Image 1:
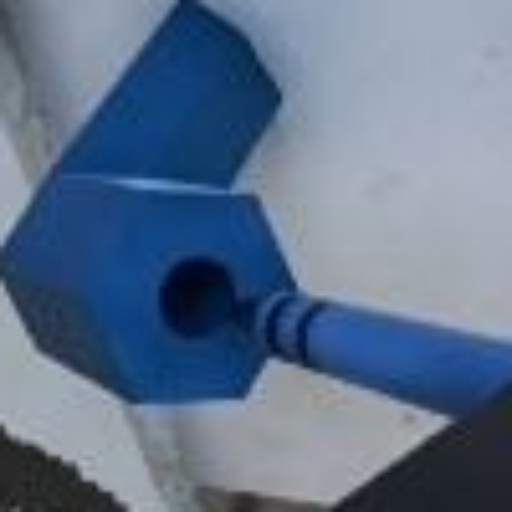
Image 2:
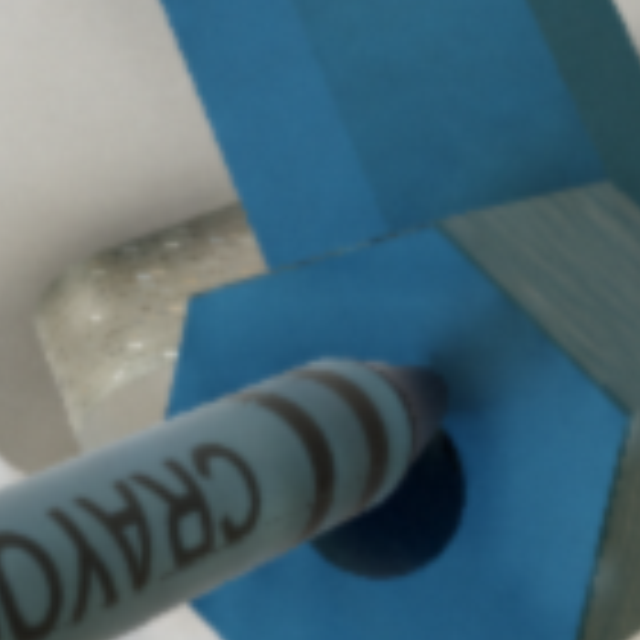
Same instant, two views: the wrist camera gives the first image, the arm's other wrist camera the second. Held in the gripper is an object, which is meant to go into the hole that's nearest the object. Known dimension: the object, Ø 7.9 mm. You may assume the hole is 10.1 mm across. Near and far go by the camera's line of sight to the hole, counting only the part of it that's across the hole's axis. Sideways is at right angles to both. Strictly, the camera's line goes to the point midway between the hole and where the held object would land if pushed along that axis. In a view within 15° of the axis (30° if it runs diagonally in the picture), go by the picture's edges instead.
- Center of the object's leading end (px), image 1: [240, 312]
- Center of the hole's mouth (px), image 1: [197, 298]
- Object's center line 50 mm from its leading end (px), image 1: [472, 378]
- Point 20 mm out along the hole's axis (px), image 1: [276, 323]
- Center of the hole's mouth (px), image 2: [376, 487]
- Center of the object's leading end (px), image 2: [422, 397]
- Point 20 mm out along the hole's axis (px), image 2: [248, 542]
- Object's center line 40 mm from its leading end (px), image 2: [107, 542]
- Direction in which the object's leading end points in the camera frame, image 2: [0.34, -0.16, 0.93]
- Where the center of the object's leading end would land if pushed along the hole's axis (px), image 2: [426, 395]
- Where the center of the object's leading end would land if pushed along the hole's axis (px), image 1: [238, 311]
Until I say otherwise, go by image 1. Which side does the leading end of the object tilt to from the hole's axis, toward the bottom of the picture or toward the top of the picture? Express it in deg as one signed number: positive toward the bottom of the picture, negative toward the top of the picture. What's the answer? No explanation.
1
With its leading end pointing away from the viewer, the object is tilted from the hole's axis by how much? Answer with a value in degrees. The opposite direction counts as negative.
3
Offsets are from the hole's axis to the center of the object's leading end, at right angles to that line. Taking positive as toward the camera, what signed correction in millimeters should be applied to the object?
+5.8 mm
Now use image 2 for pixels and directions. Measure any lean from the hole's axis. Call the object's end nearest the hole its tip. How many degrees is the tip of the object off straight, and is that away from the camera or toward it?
3°, toward the camera
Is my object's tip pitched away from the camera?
No.
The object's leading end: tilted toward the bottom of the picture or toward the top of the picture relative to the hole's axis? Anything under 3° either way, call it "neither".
neither
